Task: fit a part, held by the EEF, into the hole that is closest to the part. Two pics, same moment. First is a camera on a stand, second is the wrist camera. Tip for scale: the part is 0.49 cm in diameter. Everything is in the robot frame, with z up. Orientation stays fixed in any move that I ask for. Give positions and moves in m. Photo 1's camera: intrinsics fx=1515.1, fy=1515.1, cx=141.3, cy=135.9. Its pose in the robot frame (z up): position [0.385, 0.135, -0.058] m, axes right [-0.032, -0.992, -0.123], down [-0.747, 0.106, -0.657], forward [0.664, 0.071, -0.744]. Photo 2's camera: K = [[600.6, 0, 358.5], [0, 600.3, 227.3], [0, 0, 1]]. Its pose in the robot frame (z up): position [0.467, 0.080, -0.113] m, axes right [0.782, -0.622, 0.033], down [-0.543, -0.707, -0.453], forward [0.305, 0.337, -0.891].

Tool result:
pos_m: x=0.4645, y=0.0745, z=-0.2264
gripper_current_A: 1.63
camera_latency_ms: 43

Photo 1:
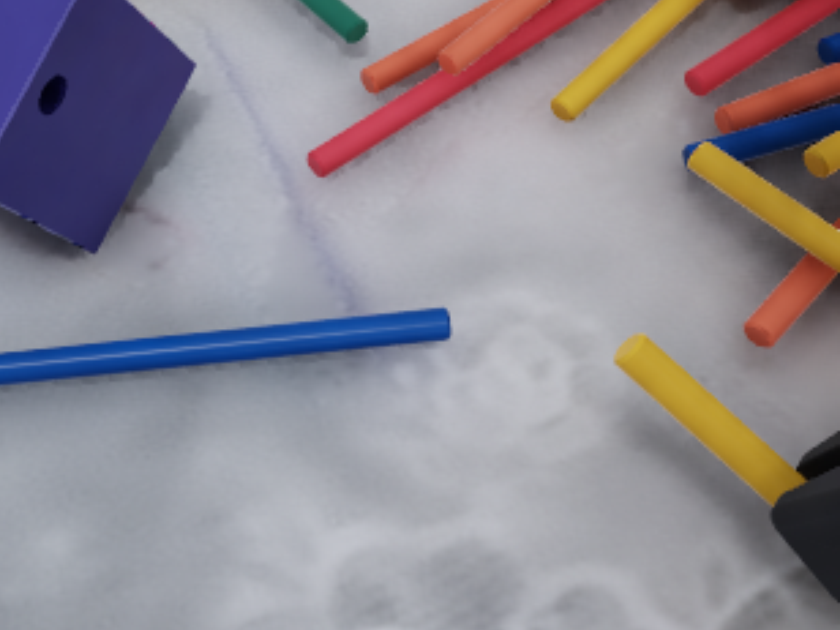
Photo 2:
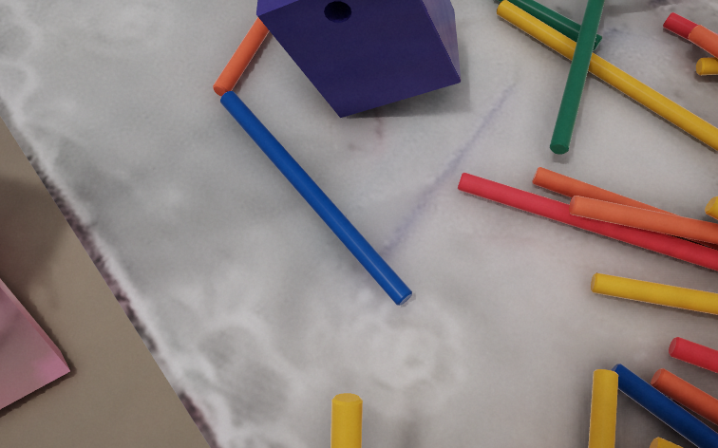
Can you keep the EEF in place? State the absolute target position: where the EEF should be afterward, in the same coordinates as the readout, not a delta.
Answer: x=0.4645, y=0.0745, z=-0.2264
